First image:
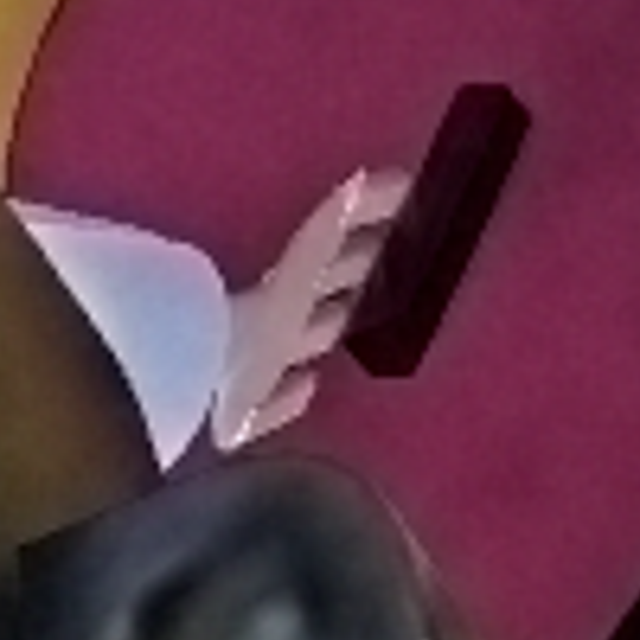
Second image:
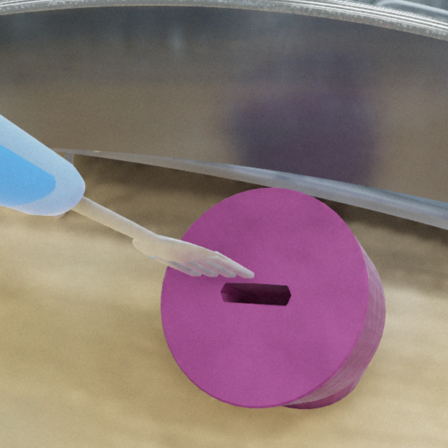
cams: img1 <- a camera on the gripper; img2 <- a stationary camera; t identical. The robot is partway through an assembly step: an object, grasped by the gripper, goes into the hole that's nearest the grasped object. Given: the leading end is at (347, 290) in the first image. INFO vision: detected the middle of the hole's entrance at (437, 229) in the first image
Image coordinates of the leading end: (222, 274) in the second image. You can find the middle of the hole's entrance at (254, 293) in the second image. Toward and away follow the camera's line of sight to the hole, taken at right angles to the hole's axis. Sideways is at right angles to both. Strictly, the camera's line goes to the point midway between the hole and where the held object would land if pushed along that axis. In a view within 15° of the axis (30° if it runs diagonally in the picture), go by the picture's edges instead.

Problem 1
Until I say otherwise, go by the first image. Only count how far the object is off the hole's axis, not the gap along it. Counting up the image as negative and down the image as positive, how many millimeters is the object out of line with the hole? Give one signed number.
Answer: +2.9 mm
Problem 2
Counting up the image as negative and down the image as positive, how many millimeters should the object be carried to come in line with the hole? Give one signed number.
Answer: -2.9 mm
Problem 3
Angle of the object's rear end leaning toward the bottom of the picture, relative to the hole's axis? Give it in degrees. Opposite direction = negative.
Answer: +1
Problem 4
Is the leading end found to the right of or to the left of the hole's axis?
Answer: Left
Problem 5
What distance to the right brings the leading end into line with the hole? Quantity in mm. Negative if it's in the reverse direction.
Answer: +1.5
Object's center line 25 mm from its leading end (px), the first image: (268, 320)
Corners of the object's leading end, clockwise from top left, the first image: (393, 165), (413, 176), (302, 417), (281, 405)
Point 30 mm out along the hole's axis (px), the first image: (363, 247)
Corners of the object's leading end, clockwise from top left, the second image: (192, 270), (255, 272), (254, 279), (191, 276)
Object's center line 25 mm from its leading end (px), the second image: (168, 248)
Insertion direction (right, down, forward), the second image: [0.37, 0.14, 0.92]
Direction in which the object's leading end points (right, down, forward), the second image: [0.35, 0.14, 0.93]
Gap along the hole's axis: 28.0 mm
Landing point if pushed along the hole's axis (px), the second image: (264, 294)
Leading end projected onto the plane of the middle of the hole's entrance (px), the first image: (418, 269)
